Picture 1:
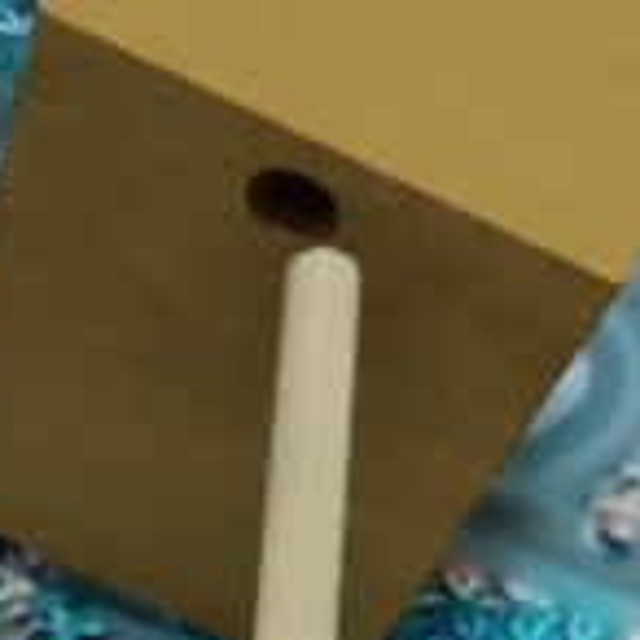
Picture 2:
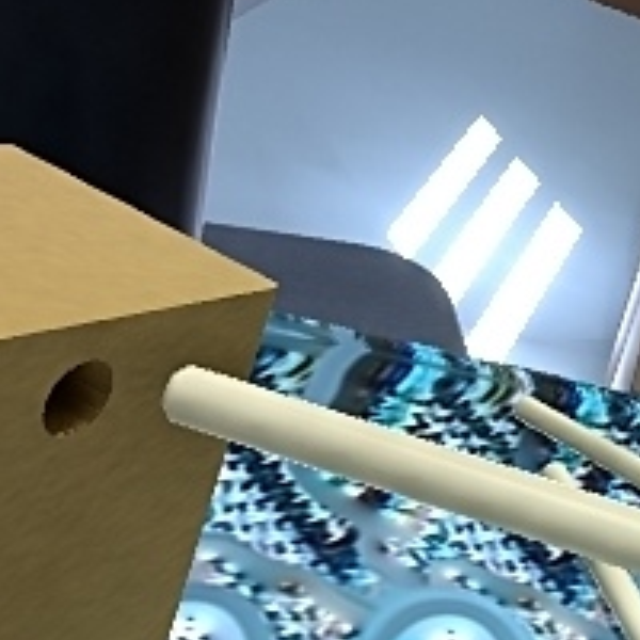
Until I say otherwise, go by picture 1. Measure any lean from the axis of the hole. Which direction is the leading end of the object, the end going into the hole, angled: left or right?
left
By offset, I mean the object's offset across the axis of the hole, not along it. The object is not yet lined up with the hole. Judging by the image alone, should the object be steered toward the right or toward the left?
Toward the left
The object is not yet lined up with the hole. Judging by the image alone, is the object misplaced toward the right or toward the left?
Toward the right
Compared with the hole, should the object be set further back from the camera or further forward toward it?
Further back
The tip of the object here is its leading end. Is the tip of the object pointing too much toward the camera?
No
